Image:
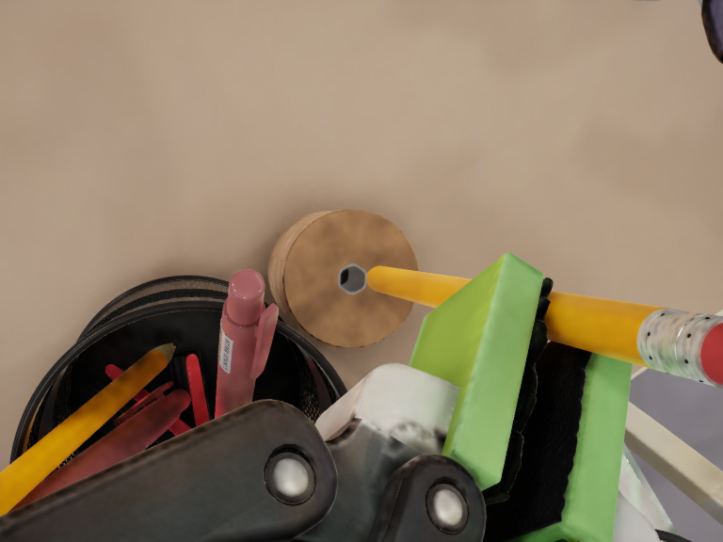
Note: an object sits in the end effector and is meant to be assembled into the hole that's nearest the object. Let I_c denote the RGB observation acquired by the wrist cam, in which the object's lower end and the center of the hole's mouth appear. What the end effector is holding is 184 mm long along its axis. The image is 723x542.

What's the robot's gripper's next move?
Move the object 3.7 mm to the left and 1.1 mm toward the bottom of the picture. Then push it straight in.

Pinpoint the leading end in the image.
(365, 276)

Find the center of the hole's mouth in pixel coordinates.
(352, 279)

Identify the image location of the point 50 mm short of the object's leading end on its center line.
(407, 284)

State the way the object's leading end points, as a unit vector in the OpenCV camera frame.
[-0.20, -0.04, 0.98]

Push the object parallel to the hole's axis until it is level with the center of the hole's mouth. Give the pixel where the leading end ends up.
(364, 275)
